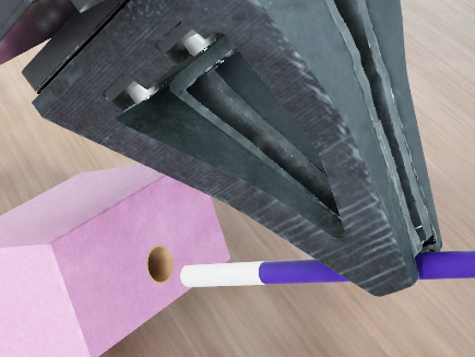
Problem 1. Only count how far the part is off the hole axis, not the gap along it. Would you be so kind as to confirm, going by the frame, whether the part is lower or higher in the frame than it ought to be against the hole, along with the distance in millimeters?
Lower, 3.3 mm

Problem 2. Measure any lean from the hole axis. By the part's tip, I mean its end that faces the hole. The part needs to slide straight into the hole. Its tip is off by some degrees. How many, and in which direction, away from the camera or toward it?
5 degrees, away from the camera.

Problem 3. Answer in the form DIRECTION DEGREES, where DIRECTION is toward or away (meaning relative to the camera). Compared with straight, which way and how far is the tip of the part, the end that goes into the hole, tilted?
away 5
